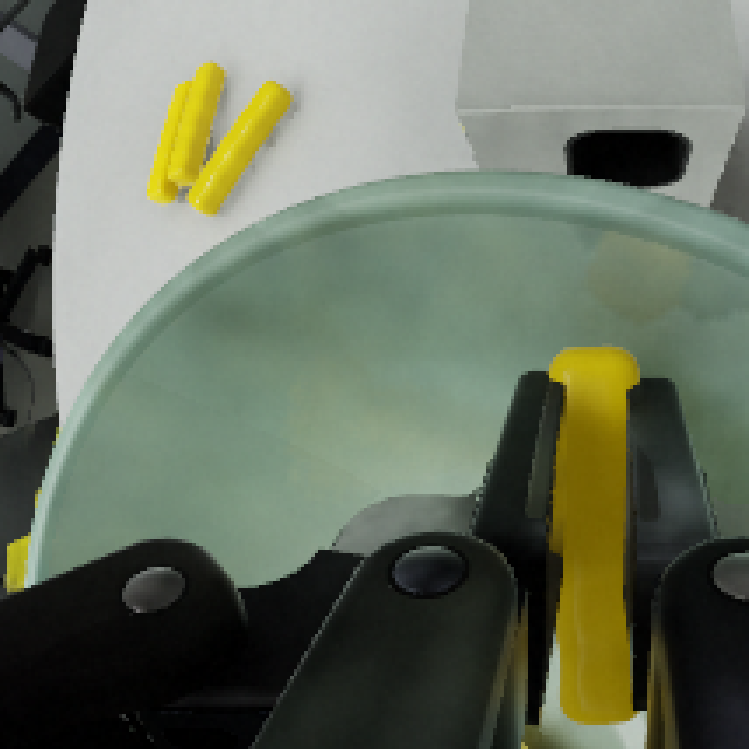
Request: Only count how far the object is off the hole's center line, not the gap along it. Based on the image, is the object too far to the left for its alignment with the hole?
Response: Yes
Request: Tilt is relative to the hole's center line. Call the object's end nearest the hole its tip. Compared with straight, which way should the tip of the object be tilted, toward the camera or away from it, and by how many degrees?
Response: Away from the camera, 10°
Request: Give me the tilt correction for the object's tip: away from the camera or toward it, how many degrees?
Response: Away from the camera, 10°
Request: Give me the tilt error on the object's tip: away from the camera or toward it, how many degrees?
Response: Toward the camera, 10°
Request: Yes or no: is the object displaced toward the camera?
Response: Yes
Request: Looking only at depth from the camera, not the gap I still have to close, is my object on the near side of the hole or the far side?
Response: It's on the near side.
